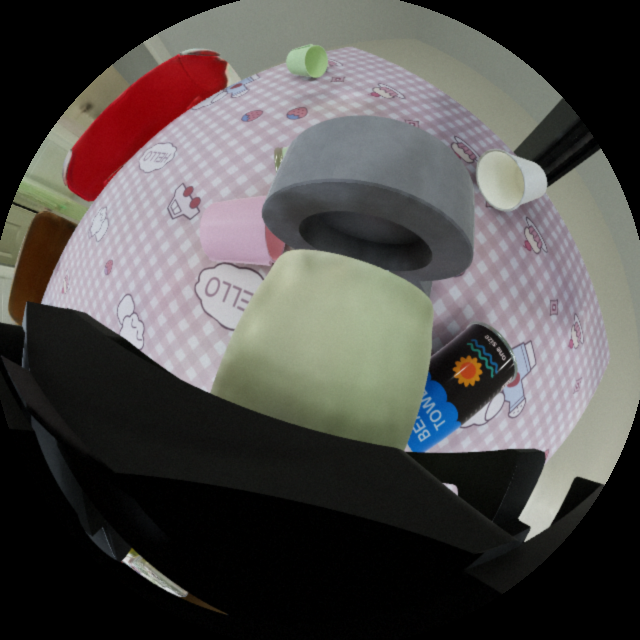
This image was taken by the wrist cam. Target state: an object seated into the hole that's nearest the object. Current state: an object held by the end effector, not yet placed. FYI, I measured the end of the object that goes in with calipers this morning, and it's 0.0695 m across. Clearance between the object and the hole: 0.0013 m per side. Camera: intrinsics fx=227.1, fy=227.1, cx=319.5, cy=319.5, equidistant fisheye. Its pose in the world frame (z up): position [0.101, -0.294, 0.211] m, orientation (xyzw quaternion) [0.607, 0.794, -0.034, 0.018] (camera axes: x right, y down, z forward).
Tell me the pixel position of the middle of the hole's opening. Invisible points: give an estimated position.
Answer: (364, 247)
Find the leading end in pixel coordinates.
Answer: (356, 282)
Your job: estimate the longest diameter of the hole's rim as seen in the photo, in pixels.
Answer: 136 px
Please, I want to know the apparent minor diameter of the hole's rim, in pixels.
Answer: 52 px
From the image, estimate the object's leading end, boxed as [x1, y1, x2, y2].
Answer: [281, 246, 434, 309]
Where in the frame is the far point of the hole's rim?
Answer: (360, 265)
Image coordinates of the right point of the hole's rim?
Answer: (428, 264)
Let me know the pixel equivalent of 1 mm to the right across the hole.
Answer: 1.9
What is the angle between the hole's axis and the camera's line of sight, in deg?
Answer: 69°
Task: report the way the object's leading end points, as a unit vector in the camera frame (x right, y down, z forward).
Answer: [0.33, -0.94, 0.01]
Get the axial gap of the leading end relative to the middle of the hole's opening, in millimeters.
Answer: 26.5 mm
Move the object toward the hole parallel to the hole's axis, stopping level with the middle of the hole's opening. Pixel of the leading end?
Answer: (370, 222)
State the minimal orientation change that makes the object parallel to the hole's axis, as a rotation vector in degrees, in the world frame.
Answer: [0, 0, 5]
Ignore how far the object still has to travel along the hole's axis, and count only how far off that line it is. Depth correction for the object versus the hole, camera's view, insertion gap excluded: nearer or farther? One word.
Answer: farther
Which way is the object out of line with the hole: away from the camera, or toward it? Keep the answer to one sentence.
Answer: It is out of line toward the camera.
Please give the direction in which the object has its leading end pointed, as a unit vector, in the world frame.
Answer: [-1.00, 0.07, 0.00]
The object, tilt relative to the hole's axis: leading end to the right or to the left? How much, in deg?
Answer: right, 5°
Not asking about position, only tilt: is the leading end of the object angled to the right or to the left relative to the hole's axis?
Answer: right
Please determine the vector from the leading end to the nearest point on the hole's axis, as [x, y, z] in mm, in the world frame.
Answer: [0.0, 1.0, -29.6]
